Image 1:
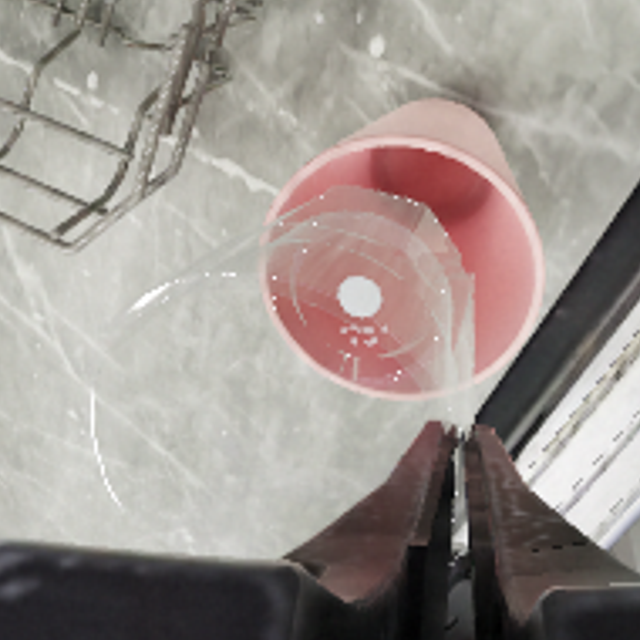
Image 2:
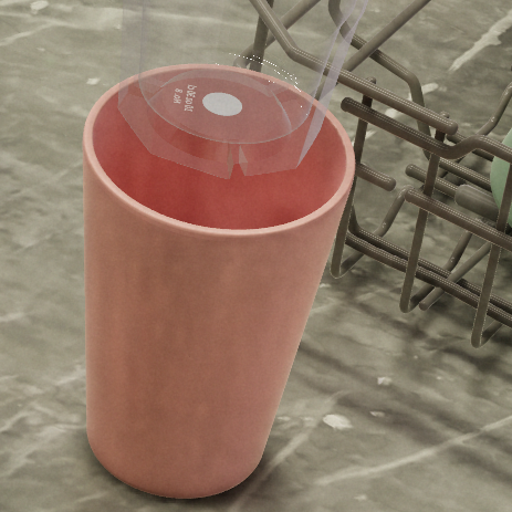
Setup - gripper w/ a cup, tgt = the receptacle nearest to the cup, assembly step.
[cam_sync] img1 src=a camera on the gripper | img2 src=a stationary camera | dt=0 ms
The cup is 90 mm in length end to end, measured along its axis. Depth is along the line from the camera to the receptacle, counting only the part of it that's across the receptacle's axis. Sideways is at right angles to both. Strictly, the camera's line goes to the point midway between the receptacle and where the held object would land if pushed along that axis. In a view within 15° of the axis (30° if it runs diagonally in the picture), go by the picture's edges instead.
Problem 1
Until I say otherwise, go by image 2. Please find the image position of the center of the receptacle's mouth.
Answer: (220, 146)

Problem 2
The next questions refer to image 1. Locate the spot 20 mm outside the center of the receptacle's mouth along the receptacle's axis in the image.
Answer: (388, 309)

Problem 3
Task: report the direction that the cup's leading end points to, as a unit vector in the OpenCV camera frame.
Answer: [0.08, -0.47, 0.88]

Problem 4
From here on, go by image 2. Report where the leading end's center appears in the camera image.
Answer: (219, 119)

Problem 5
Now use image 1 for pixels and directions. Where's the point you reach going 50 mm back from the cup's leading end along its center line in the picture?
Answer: (317, 370)

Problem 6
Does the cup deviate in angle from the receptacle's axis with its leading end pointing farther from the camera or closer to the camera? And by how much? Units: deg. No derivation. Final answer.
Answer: Farther, 0.6°

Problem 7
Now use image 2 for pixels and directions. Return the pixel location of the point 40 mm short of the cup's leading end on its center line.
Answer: (239, 17)

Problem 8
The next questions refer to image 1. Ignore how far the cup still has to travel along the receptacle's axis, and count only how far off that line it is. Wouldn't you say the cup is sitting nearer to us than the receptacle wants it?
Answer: No

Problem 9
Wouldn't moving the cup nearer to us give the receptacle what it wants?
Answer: Yes

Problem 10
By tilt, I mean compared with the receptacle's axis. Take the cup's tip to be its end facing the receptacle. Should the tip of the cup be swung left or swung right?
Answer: It should be swung left.

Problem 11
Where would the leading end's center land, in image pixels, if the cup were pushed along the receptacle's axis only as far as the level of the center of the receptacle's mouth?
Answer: (366, 284)

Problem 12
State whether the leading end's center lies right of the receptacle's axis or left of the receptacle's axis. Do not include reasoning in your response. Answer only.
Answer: Left

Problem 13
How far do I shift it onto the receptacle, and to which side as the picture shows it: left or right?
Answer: 8.5 mm to the right

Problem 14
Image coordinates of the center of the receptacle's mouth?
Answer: (397, 278)

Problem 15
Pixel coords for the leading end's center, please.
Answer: (364, 288)

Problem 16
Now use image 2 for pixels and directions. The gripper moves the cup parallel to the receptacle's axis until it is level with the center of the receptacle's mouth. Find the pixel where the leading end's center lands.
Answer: (218, 127)

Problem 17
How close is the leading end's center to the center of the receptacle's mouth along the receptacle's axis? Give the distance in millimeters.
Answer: 3.2 mm
